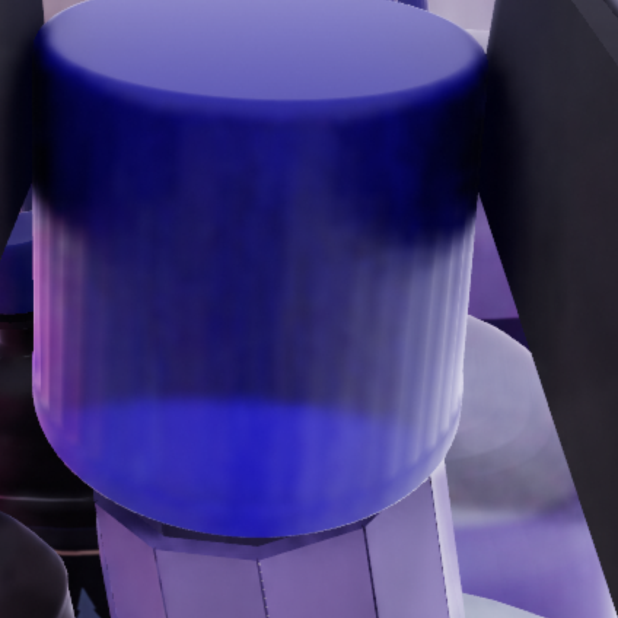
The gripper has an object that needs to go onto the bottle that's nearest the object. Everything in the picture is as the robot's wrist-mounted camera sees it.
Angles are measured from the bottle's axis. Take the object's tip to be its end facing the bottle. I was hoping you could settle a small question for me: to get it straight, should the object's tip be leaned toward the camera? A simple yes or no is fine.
Yes
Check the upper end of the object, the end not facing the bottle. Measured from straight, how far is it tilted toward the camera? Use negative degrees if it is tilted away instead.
6°
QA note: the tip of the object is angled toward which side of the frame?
Left
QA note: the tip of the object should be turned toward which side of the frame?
Right
